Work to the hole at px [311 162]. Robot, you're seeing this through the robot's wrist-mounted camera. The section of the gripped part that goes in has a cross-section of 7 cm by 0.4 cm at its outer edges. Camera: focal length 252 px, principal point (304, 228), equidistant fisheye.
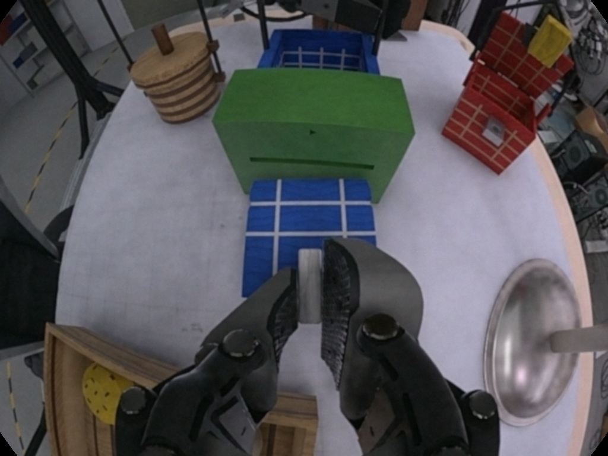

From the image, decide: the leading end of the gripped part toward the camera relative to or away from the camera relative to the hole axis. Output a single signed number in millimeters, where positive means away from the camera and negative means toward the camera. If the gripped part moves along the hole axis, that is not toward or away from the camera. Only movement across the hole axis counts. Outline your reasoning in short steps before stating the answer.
Leading end at (310, 180), hole at (311, 162)
Gap along the axis ≈ 5.0 mm
Pushed straight in, it lands at (310, 173)
Its miss has a component of 11.2 px away from the camera
Scale that way ≈ 0.97 px/mm
Offset = 11.2 / 0.97 = 11.5 mm
So: 11.5
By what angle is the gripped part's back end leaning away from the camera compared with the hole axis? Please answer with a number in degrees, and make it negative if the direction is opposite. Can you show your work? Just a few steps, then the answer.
If it were straight, the gripped part would be seen about 58° from end-on
It's seen about 58° from end-on
Its back end leans 58 - 58 = 0°
So: 0
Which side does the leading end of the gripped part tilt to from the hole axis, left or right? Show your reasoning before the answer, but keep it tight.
Leading end at (310, 180)
50 mm back along its center line: (310, 264)
If it were straight, that would be at (302, 264)
The difference has a component of 8.0 px right
At about 1.95 px/mm, that's 8.0 / 1.95 = 4.1 mm
Its back end leans asin(4.1 / 50) = 5° that way, so its leading end points left
So: left
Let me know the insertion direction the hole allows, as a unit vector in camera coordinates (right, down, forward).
[0.09, -0.93, 0.36]
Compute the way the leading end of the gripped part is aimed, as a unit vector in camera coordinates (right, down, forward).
[0.01, -0.93, 0.36]
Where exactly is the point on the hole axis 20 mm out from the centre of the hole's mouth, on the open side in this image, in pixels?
(308, 193)
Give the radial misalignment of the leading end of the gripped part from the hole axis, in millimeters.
11.5 mm
